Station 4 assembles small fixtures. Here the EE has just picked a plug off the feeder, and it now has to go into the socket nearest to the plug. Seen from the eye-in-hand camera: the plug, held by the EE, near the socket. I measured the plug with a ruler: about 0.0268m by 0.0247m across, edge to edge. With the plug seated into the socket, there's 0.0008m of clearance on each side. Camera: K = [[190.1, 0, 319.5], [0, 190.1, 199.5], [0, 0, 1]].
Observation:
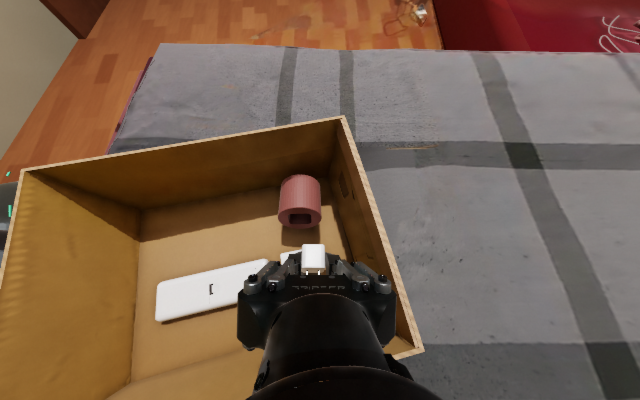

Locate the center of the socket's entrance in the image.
[299, 219]
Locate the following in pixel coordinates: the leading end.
[313, 246]
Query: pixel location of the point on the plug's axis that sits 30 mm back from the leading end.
[312, 272]
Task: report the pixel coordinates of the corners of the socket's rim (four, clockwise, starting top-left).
[287, 214], [311, 213], [311, 223], [289, 224]
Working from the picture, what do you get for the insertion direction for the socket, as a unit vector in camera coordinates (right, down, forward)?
[-0.04, -0.82, 0.57]
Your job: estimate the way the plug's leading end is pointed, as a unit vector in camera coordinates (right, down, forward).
[-0.01, -0.84, 0.55]
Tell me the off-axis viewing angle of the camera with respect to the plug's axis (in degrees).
71°
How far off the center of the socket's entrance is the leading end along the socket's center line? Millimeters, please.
32.2 mm
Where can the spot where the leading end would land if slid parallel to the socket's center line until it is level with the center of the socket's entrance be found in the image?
[312, 223]
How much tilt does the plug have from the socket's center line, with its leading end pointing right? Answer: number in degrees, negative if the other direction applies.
1
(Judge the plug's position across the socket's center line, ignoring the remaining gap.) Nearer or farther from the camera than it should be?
farther
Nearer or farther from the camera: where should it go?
nearer
